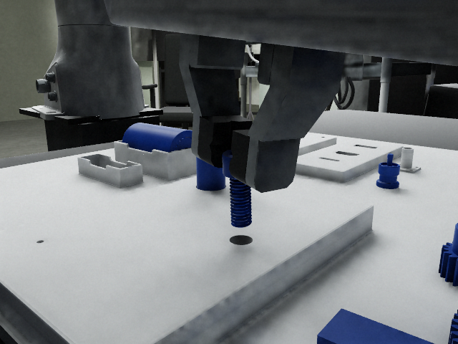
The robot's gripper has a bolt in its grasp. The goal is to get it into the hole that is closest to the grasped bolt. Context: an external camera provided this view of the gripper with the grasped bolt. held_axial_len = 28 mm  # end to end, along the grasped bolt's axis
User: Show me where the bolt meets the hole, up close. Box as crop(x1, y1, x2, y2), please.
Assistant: crop(190, 170, 290, 270)
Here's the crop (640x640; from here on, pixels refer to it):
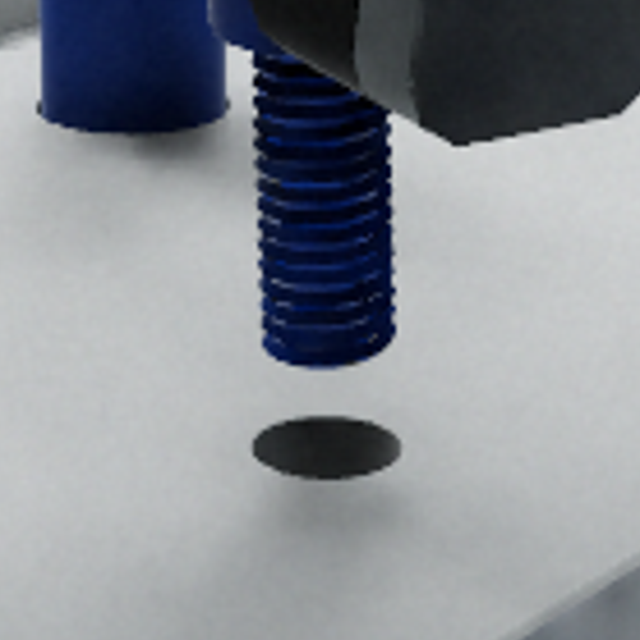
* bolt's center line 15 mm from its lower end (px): (322, 110)
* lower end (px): (328, 342)
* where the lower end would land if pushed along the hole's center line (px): (328, 449)
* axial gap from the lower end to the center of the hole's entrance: 7.0 mm
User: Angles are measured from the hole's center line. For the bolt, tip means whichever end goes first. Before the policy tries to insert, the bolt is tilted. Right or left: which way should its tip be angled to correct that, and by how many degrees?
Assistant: Left, 2 degrees
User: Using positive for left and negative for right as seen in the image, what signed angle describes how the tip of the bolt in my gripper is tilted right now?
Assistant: -2°
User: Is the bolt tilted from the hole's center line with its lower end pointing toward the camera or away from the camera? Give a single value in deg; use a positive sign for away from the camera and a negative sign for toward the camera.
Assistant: +3
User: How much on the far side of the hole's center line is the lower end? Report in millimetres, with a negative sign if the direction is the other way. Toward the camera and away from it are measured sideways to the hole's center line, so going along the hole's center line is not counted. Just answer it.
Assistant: -0.6
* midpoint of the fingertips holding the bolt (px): (306, 31)
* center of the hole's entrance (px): (327, 445)
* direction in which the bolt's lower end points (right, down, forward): [0.04, 0.95, 0.31]
